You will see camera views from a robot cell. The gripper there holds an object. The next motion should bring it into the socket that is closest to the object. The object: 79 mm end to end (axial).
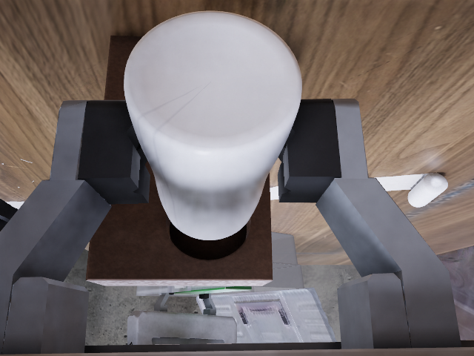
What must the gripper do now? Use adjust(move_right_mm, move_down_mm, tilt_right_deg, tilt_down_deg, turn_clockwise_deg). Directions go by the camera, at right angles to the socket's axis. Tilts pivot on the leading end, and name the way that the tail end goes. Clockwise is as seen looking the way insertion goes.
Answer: adjust(-0.1, 3.4, 0, 1, 0)
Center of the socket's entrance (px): (208, 220)
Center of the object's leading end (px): (209, 200)
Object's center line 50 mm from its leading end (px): (211, 143)
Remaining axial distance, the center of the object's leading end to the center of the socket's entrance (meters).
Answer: Unclear when looking along the axis: probably 0.0120 to 0.0300 m. A look from the side would help.
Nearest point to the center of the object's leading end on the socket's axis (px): (209, 209)
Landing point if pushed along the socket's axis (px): (209, 211)
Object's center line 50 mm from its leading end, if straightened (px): (211, 145)
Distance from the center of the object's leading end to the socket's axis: 0.0034 m
